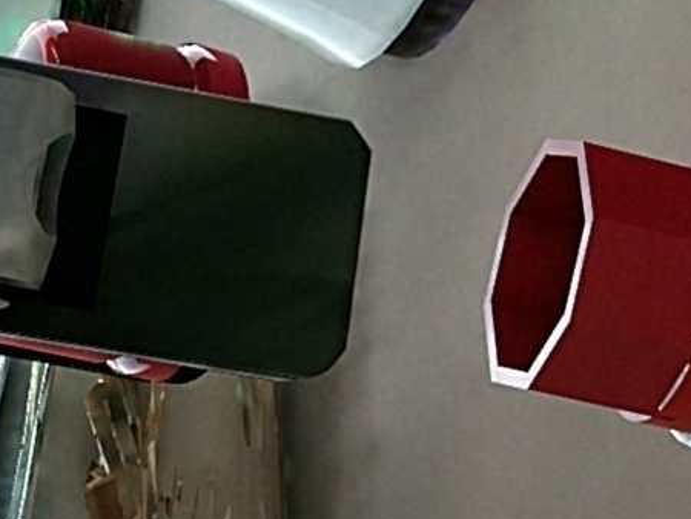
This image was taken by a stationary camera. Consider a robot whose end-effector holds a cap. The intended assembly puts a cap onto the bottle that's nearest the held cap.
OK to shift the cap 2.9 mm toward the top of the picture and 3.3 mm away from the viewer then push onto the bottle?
No. That move goes the wrong way. Shift the cap 2.9 mm toward the top of the picture and 3.3 mm toward the viewer. Then slide it straight on.
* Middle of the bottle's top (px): [537, 262]
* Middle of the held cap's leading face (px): [191, 215]
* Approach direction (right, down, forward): [0.89, 0.24, 0.38]
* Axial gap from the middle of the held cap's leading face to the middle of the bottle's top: 30.9 mm
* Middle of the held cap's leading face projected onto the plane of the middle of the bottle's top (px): [517, 291]
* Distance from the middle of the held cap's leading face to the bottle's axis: 4.4 mm
